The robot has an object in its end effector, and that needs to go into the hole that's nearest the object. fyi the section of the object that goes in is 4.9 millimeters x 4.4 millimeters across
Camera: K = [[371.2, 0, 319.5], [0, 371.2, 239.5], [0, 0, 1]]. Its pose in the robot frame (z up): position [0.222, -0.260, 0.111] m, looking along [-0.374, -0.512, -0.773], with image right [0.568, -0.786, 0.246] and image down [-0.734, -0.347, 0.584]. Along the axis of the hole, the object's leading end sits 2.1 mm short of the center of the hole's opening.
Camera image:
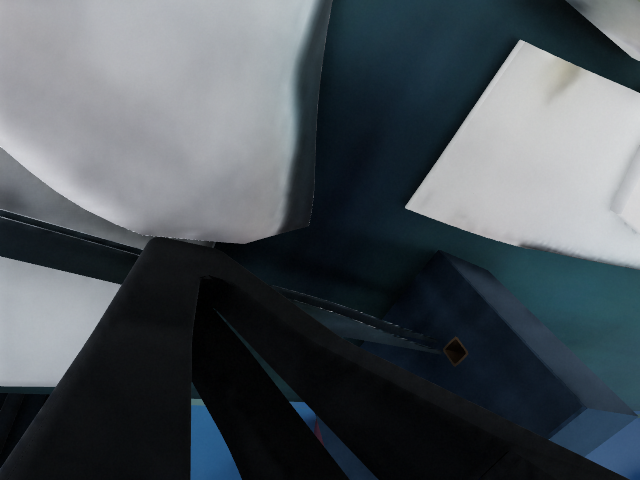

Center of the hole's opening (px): (455, 351)
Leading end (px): (438, 346)
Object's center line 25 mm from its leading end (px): (376, 330)
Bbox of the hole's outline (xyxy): [444, 338, 466, 365]
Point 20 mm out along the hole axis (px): (407, 340)
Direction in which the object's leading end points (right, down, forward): [0.82, 0.31, 0.48]
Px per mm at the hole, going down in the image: 3.5
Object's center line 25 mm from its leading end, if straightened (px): (376, 332)
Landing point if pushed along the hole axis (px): (443, 347)
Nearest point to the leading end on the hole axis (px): (450, 350)

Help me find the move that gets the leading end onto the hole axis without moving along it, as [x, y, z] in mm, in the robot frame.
[2.8, 0.2, 3.5]

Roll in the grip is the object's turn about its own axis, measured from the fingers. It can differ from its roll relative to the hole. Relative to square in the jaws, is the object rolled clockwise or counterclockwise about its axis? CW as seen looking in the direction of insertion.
Clockwise

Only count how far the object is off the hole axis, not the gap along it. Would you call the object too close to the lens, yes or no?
No

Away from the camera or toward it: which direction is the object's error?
Away from the camera.

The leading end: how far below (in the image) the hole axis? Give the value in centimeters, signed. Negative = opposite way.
-0.02

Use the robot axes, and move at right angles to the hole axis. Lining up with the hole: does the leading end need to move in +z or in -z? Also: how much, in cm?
+z, 0.35 cm

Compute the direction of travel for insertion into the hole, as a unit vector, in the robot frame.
[0.07, -1.00, 0.00]

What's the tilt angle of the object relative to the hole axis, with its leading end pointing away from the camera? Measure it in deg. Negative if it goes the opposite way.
0

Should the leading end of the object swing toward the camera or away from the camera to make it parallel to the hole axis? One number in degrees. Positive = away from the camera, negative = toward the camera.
0

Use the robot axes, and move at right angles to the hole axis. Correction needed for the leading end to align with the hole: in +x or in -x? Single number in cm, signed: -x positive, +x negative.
-0.28

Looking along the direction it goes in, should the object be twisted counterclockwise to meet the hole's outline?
Yes.
